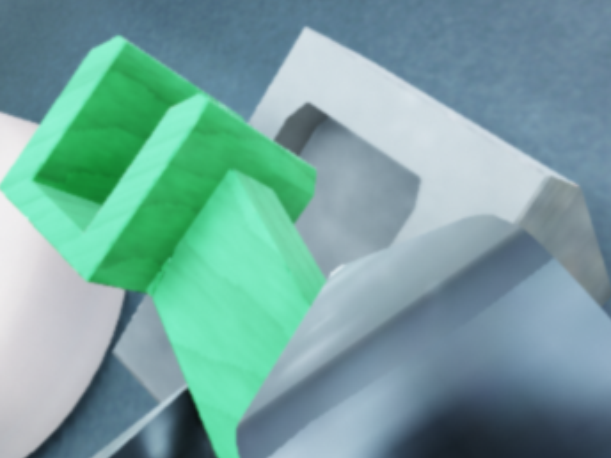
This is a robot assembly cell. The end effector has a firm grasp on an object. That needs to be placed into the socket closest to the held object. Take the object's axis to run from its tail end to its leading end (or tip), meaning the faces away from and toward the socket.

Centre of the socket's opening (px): [310, 219]
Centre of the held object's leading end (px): [234, 208]
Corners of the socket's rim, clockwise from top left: [300, 96], [430, 184], [322, 349], [207, 249]
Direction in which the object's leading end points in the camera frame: [0.48, 0.31, 0.82]
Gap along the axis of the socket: 4.7 mm
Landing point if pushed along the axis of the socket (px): [247, 209]
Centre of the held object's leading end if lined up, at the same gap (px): [298, 218]
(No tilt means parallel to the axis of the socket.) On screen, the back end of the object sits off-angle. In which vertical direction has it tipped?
Up
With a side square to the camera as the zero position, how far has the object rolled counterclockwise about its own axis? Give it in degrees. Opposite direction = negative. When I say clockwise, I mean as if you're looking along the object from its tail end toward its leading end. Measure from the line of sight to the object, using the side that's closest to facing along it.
-13
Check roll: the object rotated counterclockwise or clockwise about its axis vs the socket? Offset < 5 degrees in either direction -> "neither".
neither
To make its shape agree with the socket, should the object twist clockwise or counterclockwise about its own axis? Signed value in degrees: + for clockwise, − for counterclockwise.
1
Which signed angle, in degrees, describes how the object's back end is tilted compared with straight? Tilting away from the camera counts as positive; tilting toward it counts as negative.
-2°
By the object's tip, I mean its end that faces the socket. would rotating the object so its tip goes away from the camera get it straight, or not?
no
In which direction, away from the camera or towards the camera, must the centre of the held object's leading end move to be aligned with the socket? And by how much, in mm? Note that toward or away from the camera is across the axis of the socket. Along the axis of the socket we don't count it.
12.9 mm towards
